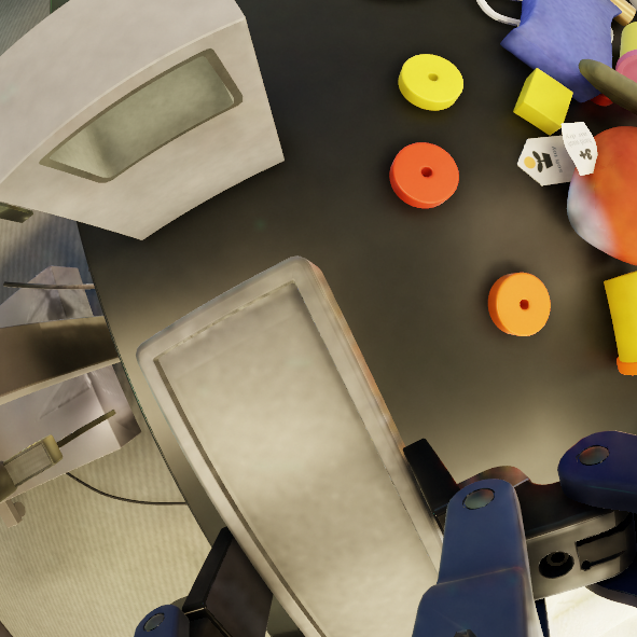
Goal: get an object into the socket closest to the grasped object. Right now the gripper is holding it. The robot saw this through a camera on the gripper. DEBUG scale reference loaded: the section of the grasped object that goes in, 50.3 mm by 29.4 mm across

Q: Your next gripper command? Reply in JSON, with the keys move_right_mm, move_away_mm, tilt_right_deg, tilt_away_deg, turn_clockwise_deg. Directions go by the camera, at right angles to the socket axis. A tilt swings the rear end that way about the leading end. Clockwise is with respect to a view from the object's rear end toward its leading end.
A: {"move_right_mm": -0.4, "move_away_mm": 6.2, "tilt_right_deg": 0, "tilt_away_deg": 2, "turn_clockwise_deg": 0}
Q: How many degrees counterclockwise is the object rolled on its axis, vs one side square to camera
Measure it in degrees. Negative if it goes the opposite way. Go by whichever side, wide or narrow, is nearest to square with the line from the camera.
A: 13
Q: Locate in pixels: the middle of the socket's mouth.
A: (146, 123)
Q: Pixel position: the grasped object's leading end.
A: (228, 300)
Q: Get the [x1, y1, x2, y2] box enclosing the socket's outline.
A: [48, 51, 235, 183]
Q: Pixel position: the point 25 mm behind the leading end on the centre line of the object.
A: (271, 384)
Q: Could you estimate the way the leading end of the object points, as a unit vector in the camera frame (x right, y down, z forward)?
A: [-0.43, -0.87, -0.23]
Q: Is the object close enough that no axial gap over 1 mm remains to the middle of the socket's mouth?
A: no
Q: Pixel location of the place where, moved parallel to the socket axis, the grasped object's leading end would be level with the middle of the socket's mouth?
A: (143, 112)
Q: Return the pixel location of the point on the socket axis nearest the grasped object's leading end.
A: (228, 303)
